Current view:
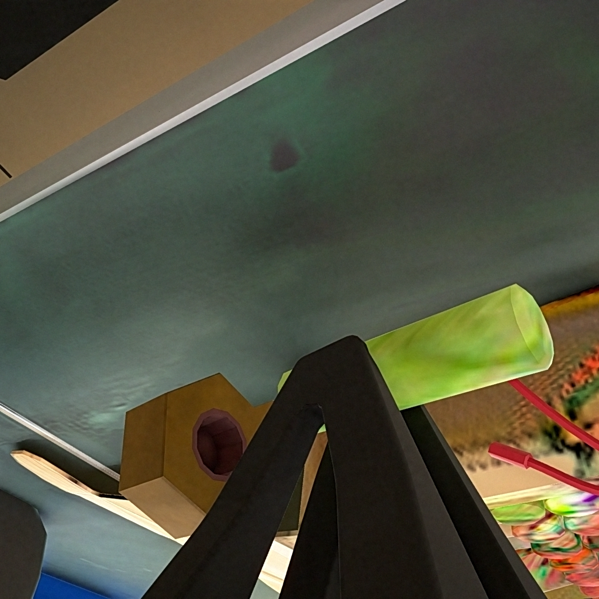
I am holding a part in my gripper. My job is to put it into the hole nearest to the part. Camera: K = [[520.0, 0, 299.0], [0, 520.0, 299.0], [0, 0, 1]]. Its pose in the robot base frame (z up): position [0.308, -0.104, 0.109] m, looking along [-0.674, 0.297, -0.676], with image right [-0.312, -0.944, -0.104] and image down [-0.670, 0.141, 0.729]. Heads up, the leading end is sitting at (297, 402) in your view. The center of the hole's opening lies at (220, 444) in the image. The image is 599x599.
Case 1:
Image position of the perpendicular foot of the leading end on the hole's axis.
(319, 408)
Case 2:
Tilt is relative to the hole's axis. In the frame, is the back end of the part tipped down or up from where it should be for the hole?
down
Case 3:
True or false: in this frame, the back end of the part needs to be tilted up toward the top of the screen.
True
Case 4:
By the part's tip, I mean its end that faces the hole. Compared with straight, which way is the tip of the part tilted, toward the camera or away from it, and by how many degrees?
Away from the camera, 2°
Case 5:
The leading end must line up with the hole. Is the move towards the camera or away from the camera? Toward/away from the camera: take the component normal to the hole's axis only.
away
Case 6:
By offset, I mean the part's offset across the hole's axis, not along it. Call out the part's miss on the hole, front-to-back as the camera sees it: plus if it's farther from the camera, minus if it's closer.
-7 mm
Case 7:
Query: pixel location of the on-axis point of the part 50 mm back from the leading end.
(537, 323)
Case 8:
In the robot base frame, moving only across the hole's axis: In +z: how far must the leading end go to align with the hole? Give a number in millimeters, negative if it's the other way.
-2
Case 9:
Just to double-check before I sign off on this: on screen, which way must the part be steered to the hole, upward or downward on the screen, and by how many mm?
Downward, 3 mm
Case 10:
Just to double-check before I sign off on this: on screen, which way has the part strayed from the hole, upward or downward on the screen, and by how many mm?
Upward, 3 mm
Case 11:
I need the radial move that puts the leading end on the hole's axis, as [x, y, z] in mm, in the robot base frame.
[-6.3, -2.7, -2.2]
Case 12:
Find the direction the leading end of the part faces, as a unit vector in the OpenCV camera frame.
[-0.74, 0.36, 0.57]
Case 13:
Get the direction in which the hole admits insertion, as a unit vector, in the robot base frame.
[-0.39, 0.92, 0.00]
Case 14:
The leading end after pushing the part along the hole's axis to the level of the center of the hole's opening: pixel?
(198, 440)
